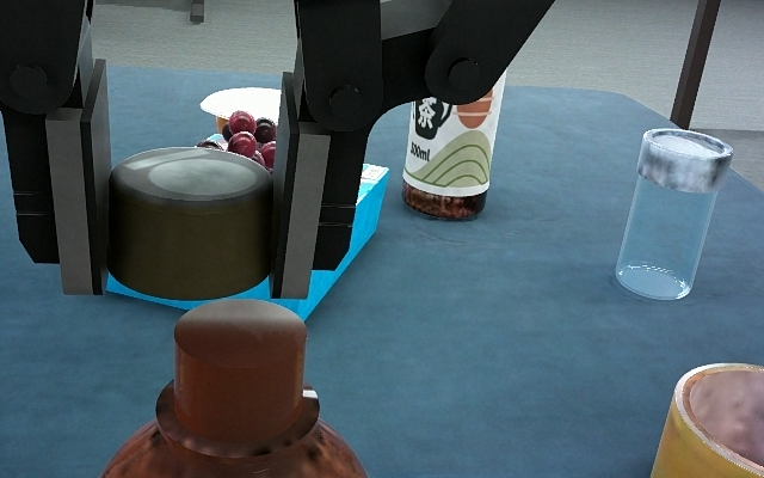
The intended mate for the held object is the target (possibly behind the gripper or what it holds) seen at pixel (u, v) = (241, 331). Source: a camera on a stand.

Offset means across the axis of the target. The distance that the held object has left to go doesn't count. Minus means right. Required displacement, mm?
-9.6 mm
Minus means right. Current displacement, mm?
9.6 mm
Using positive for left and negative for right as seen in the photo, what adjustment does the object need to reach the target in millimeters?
-9.6 mm
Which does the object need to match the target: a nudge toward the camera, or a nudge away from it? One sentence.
It needs a nudge toward the camera.
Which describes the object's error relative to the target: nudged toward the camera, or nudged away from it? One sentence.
It's nudged away from the camera.
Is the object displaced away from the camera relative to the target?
Yes
